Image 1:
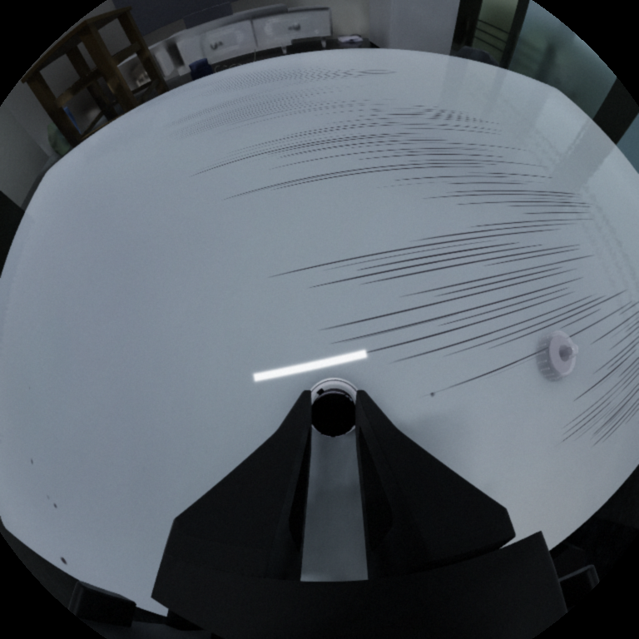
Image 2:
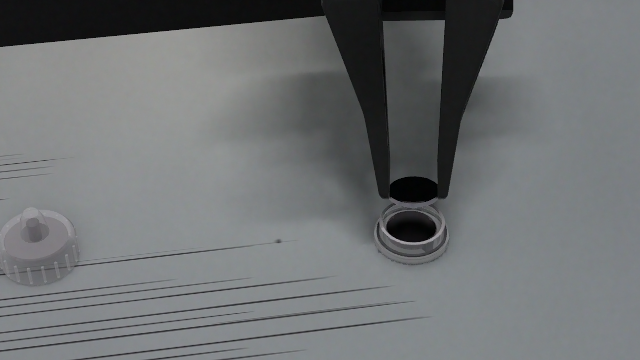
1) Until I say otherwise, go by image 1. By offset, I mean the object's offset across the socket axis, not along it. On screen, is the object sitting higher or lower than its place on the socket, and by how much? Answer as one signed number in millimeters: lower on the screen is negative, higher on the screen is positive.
-2.4 mm
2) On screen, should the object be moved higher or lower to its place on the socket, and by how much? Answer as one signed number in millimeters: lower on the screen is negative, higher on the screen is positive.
+2.4 mm
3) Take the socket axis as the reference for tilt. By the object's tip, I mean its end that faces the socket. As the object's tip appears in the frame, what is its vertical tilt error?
Tip tilted up
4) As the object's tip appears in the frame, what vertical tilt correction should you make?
Tip tilted down
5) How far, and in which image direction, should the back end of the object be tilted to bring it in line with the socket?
3° to the left
